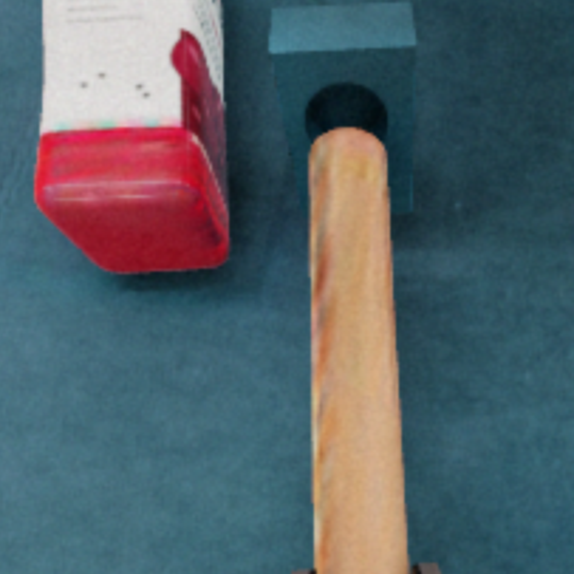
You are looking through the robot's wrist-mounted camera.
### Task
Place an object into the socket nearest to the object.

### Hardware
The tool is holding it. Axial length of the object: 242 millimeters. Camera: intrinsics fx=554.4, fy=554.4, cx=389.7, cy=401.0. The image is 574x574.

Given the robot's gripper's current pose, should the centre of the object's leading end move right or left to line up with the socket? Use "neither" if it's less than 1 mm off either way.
neither

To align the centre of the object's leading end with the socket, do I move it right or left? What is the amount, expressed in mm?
0 mm

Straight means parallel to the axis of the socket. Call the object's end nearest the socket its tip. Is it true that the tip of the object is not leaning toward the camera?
No

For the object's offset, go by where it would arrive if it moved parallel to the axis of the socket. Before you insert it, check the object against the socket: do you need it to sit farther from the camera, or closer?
Closer
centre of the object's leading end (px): [347, 153]
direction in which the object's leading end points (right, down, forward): [-0.05, -0.96, 0.27]
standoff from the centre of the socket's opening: 13 mm
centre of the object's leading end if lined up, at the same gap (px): [347, 149]
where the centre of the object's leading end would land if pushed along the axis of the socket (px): [346, 127]
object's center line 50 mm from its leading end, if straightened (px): [351, 266]
